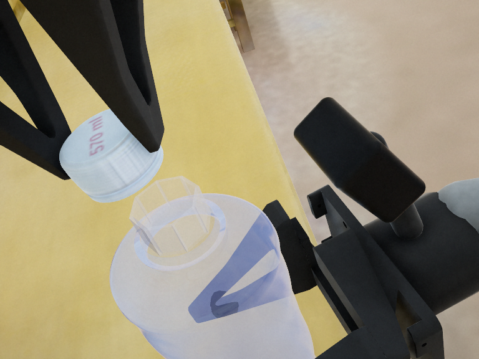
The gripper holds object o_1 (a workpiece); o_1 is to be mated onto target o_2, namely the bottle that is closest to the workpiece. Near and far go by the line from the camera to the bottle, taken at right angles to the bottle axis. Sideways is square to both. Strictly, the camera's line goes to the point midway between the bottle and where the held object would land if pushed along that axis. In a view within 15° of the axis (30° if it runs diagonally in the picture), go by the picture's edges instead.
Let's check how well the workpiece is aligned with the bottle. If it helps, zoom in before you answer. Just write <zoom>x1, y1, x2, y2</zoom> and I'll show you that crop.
<zoom>30, 50, 230, 250</zoom>
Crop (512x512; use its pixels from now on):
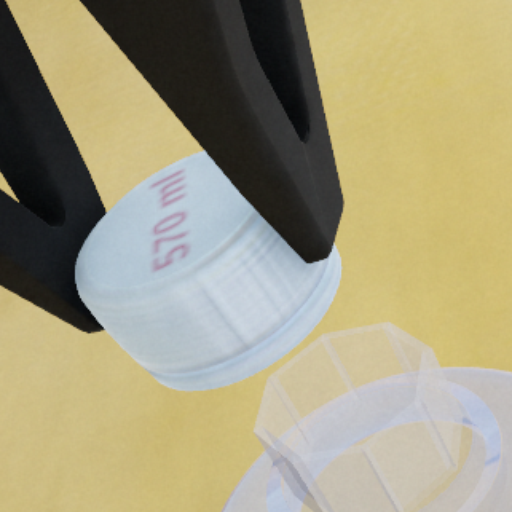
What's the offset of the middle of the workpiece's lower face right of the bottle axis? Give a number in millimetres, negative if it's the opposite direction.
-6.5
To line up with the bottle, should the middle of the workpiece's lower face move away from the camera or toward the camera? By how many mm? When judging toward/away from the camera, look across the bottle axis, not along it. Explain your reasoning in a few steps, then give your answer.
Leading end at (244, 309), bottle at (342, 388)
Gap along the axis ≈ 10.2 mm
Pushed straight on, it lands at (273, 358)
Its miss has a component of 60.5 px away from the camera
Scale that way ≈ 4.23 px/mm
Offset = 60.5 / 4.23 = 14.3 mm
Final answer: toward, 14.3 mm
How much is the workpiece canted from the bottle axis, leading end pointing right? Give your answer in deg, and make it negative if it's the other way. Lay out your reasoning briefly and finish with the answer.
Leading end at (244, 309)
10 mm back along its center line: (208, 260)
If it were straight, that would be at (214, 258)
The difference has a component of 6.8 px left
At about 7.27 px/mm, that's 6.8 / 7.27 = 0.9 mm
Its top leans asin(0.9 / 10) = 5° that way, so its leading end points right
Final answer: 5
